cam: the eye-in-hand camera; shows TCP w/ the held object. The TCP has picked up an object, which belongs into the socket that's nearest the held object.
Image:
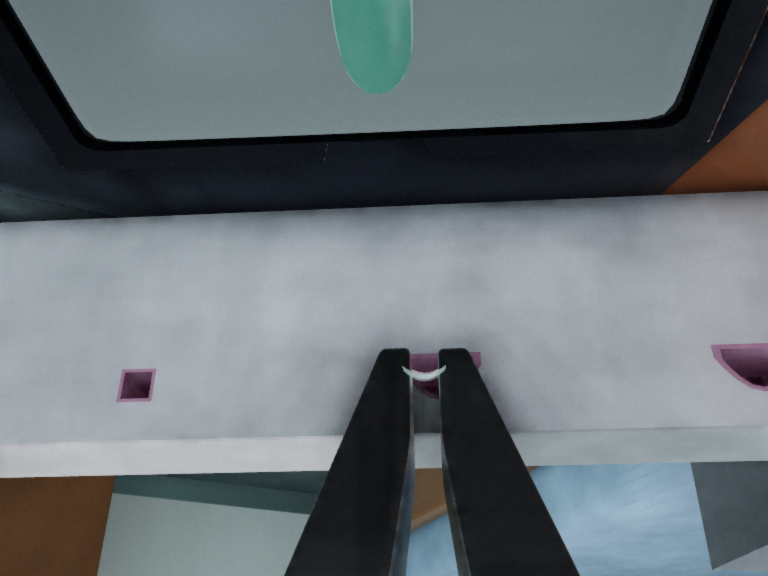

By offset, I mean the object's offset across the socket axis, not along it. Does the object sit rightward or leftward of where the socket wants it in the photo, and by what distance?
Leftward, 2.3 mm

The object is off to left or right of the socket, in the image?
Left

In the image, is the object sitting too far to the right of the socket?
No

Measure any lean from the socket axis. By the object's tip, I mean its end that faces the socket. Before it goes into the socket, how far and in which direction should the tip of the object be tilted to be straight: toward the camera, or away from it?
25° toward the camera

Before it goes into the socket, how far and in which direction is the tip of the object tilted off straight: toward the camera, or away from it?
25° away from the camera
